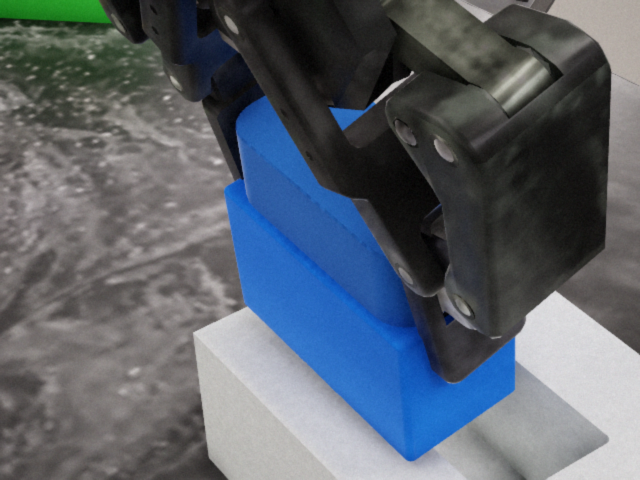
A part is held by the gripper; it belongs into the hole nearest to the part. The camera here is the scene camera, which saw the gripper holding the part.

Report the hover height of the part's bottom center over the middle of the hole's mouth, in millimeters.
4.9 mm

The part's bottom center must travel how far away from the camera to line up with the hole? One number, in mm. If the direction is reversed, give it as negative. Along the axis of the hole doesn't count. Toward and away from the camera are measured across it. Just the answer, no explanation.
-10.6

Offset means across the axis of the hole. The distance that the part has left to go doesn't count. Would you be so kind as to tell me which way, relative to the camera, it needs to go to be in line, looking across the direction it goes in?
Toward the camera

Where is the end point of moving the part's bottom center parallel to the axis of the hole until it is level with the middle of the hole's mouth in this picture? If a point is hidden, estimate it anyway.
[375, 359]

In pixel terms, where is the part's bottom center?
[375, 343]

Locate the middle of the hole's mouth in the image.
[461, 390]

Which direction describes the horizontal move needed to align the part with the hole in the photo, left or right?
Right

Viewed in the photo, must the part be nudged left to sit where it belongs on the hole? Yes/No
No

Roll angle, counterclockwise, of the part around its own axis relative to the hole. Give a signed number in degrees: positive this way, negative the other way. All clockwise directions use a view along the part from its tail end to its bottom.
2

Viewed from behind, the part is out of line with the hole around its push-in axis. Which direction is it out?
Counterclockwise

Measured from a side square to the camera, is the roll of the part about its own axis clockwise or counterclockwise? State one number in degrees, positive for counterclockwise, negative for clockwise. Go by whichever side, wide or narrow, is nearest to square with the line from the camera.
35

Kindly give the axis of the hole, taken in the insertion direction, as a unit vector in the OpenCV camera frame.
[0.05, 0.79, 0.62]

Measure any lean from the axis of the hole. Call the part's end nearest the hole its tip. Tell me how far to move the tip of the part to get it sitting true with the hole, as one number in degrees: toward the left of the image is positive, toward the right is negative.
2°

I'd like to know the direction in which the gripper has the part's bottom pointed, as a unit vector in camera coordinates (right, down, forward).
[0.09, 0.69, 0.72]

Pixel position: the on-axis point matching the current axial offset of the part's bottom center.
[461, 374]

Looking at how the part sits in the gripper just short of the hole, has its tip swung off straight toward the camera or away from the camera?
Its tip has swung 8° away from the camera.
